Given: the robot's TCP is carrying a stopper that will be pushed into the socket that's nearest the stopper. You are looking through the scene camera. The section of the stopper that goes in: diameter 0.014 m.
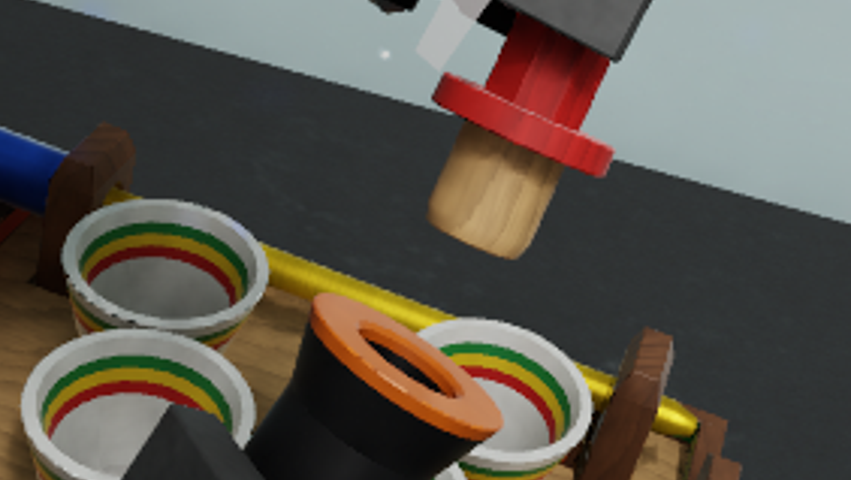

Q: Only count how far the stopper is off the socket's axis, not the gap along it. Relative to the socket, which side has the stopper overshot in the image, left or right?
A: Left
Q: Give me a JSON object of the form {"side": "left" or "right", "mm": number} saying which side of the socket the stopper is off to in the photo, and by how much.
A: {"side": "left", "mm": 2}
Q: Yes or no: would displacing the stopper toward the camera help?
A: Yes
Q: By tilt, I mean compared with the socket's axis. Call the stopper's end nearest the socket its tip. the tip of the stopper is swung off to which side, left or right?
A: right
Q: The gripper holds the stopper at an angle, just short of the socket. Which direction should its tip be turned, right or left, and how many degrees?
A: Left, 10 degrees
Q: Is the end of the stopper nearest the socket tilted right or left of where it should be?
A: right
